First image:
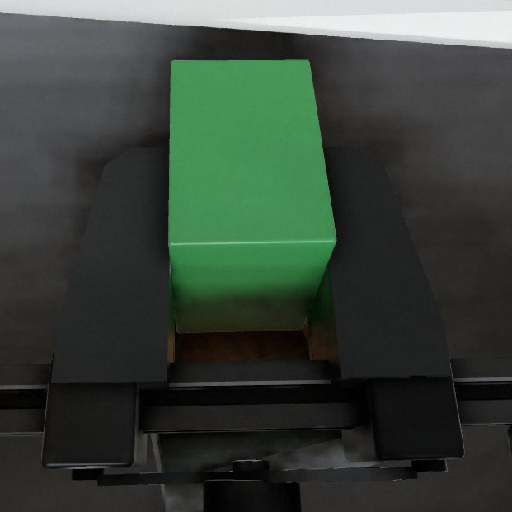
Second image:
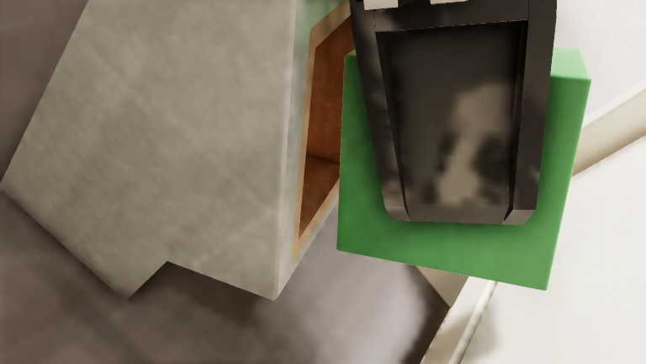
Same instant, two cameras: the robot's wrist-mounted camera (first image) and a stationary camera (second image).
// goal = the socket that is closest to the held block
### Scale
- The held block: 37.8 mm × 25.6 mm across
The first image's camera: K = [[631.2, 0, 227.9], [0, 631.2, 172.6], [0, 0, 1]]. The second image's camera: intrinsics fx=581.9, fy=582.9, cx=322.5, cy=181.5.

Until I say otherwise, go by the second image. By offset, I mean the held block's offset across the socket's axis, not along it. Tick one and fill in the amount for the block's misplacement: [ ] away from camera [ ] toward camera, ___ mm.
Away from camera, 0.6 mm

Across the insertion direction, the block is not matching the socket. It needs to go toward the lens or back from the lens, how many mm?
Toward the lens, 0.6 mm.

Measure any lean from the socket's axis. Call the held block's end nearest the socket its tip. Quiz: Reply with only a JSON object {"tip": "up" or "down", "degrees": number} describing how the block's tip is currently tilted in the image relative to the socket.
{"tip": "down", "degrees": 8}

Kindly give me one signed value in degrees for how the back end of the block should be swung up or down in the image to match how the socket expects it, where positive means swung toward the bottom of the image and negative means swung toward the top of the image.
+8°

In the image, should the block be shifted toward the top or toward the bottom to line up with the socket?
Toward the top

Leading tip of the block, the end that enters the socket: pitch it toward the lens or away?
Toward the lens
